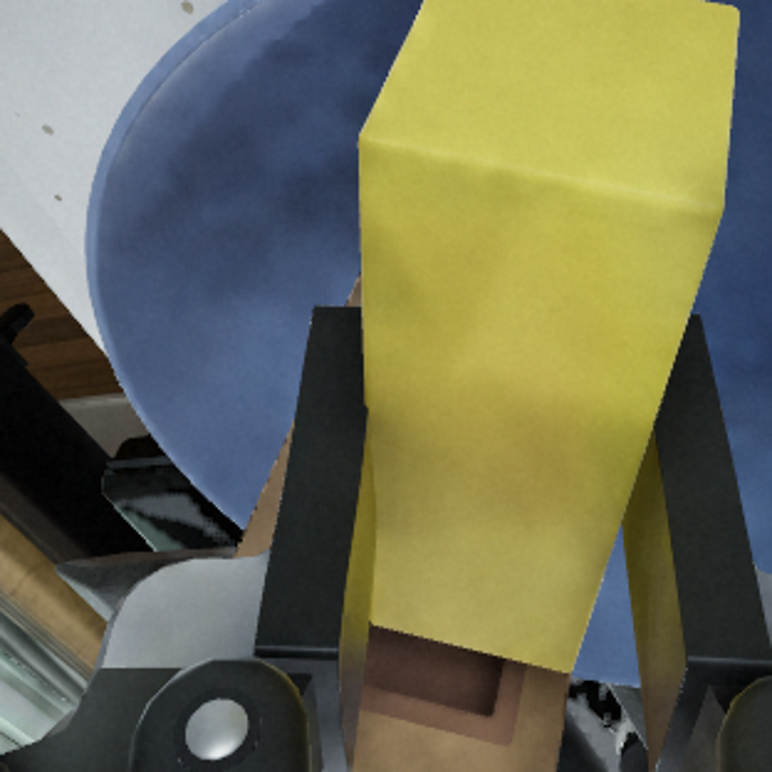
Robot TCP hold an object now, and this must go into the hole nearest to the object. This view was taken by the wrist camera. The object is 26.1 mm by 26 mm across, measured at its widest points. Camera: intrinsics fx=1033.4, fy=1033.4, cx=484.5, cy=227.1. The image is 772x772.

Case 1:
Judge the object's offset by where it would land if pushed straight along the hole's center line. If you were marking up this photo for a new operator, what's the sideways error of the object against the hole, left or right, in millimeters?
Right, 9.6 mm

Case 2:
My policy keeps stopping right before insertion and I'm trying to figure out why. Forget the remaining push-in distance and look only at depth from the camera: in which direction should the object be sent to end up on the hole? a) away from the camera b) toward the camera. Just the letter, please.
b

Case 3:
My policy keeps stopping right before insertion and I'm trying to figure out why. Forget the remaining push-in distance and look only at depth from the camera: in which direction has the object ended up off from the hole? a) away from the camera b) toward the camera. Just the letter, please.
a

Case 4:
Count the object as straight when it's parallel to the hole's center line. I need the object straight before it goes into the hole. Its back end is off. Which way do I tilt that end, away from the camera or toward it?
Away from the camera.

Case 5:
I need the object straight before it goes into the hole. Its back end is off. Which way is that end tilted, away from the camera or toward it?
Toward the camera.

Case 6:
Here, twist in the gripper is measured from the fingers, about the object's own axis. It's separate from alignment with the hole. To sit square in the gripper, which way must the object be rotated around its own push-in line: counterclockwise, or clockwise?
It must be rotated counterclockwise, by 12 degrees.

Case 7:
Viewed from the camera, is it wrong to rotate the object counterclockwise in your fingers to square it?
No

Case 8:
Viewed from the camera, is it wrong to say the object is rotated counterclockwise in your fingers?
Yes
